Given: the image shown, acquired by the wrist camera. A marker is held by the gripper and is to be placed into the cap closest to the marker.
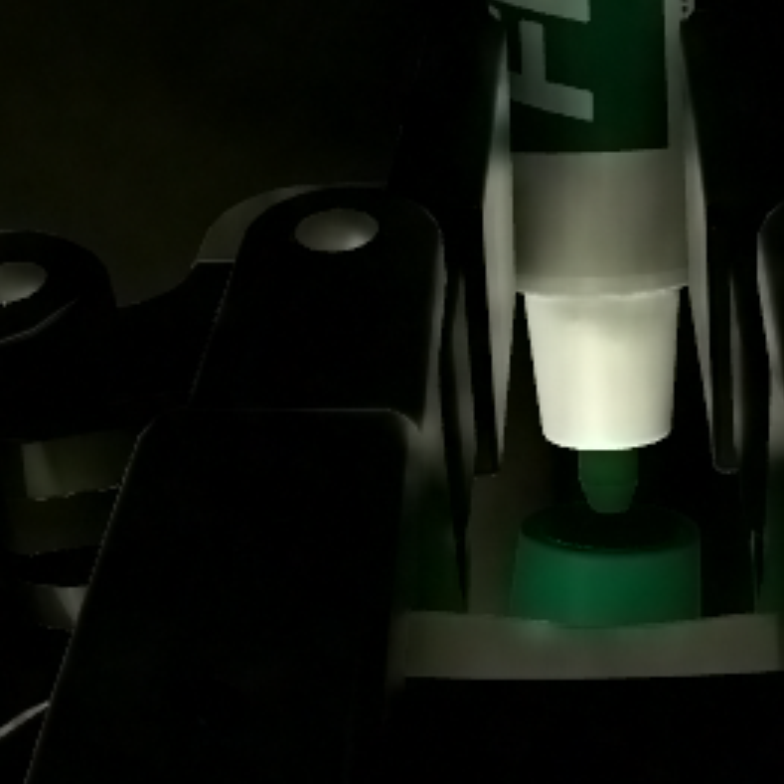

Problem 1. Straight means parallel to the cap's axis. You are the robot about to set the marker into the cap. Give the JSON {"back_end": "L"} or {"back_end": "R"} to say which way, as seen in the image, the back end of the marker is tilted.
{"back_end": "L"}

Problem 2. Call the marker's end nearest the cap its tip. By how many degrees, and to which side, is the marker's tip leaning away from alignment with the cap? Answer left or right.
4.6 degrees, right

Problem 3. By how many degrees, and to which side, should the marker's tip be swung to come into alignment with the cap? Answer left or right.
4.6 degrees, left

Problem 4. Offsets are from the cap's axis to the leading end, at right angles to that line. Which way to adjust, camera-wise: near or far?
Far.

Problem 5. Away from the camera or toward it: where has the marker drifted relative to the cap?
Toward it
